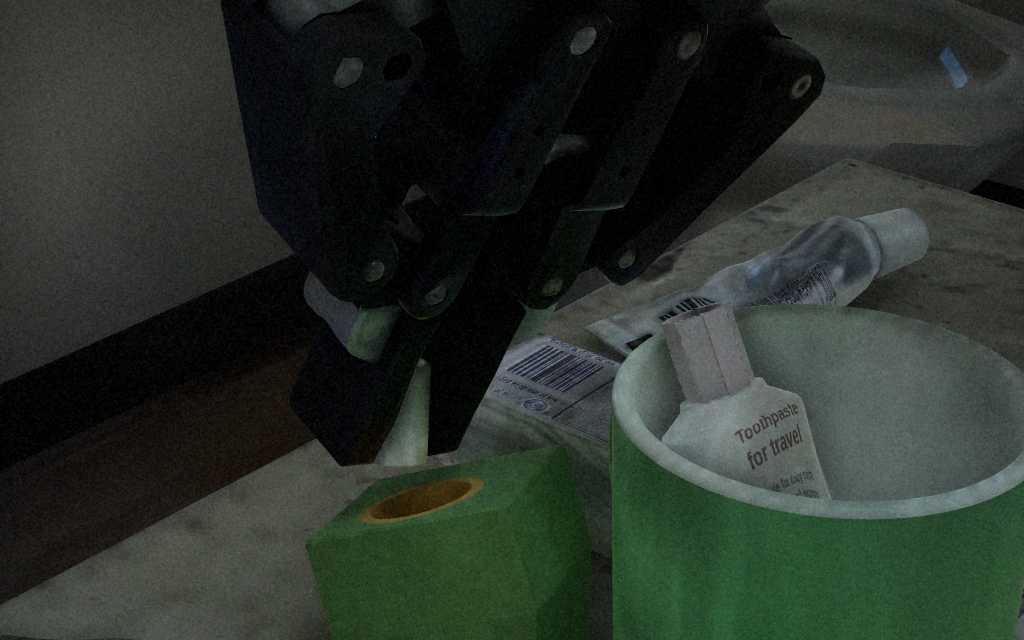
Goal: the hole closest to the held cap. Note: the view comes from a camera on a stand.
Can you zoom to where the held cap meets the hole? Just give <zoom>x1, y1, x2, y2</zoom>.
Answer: <zoom>270, 320, 570, 620</zoom>
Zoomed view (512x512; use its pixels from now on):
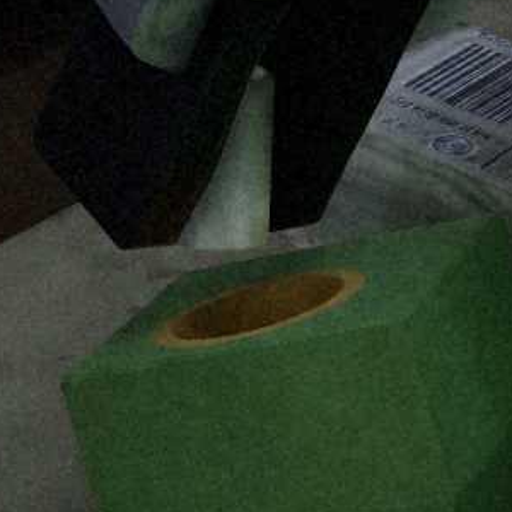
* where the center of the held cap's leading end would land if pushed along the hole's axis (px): [216, 312]
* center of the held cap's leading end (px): [193, 233]
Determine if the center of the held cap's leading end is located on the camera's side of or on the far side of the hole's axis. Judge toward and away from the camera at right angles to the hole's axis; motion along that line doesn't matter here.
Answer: far side
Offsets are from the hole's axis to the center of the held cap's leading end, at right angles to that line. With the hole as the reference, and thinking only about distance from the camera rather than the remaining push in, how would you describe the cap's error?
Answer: Further from the camera than the target
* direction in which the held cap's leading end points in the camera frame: [-0.12, 0.98, 0.17]
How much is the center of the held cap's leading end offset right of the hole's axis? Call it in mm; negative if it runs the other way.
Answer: -5
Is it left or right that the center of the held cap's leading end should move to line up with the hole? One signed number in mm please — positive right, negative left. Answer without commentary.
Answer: 5
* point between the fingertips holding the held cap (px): [173, 186]
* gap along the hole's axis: 10 mm
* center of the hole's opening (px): [257, 307]
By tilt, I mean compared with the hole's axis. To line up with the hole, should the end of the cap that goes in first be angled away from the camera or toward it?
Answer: toward
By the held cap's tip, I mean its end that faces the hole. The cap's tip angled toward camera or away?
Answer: away
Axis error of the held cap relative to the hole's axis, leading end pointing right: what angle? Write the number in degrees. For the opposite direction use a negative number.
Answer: -22
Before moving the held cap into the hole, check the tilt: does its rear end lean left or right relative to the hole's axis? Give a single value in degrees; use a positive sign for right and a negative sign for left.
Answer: 22
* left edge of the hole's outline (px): [169, 333]
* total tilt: 22°
